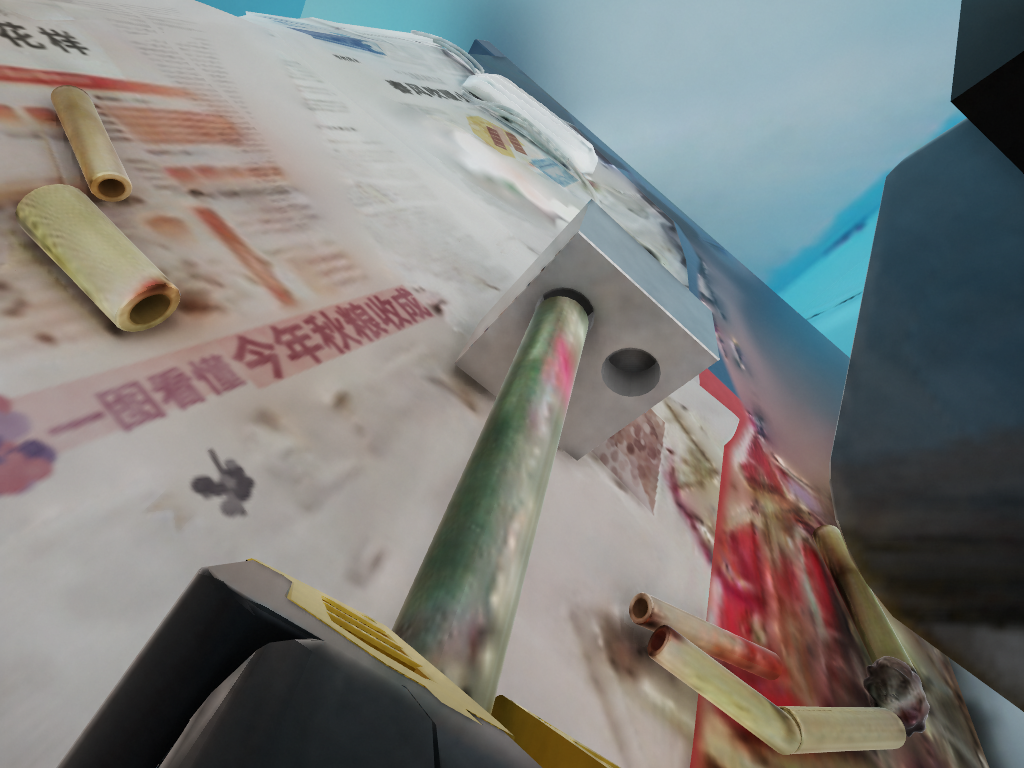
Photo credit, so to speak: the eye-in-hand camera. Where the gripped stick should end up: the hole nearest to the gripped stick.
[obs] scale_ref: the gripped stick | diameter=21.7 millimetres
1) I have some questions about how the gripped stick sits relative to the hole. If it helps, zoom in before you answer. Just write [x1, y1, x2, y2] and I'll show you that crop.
[440, 250, 630, 440]
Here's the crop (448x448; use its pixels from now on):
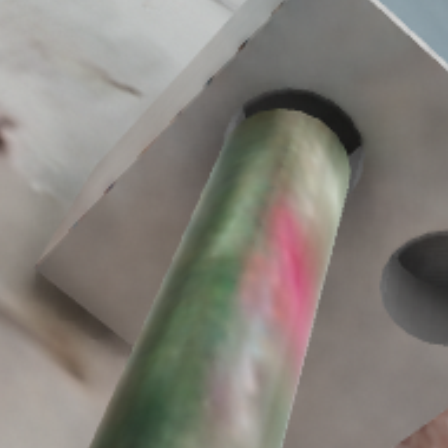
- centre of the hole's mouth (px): (292, 154)
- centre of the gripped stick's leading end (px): (284, 168)
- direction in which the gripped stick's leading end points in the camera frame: [0.23, -0.54, 0.81]
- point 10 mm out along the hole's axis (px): (283, 182)
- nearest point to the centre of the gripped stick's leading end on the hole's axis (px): (290, 159)
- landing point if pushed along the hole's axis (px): (286, 163)

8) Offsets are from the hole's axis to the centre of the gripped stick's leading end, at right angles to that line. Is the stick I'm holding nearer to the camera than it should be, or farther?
It's farther than it should be.

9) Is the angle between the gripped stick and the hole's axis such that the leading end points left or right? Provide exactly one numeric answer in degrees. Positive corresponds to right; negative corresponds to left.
0
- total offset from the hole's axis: 2.0 mm
